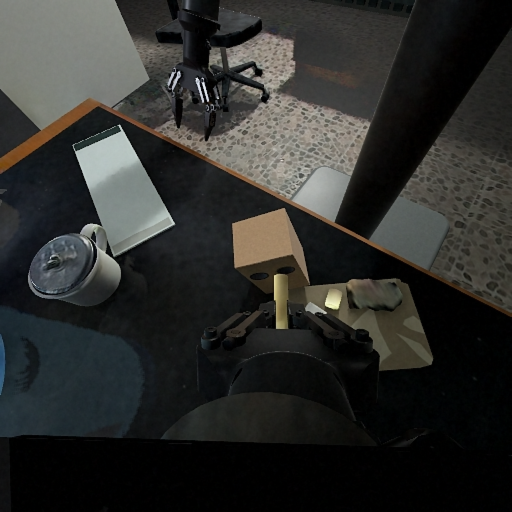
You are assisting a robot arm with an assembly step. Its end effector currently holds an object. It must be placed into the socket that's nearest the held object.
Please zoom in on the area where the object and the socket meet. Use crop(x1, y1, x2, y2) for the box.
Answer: crop(220, 230, 320, 330)
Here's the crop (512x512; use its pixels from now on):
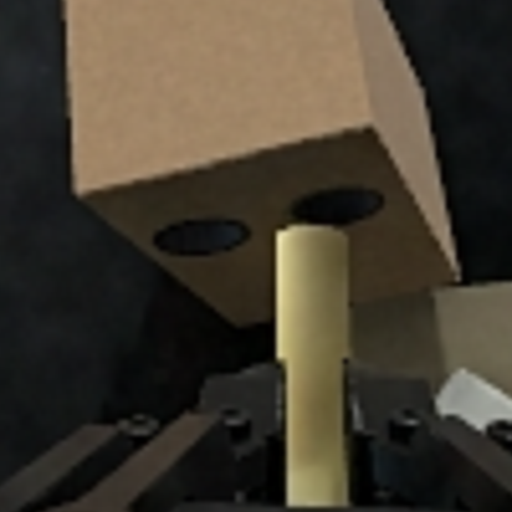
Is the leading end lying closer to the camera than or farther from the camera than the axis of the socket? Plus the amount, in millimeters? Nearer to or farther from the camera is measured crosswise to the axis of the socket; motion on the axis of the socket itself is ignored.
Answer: Hard to tell from this view: somewhere between 6.0 mm closer and 6.0 mm farther. I'd look again from closer, or from another side.
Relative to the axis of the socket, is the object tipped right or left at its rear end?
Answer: left
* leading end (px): [311, 236]
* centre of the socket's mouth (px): [333, 208]
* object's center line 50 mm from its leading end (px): [315, 497]
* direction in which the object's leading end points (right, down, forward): [0.03, -0.91, 0.40]
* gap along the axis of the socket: 4.6 mm
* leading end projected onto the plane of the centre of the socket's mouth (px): [308, 215]
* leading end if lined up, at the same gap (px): [337, 229]
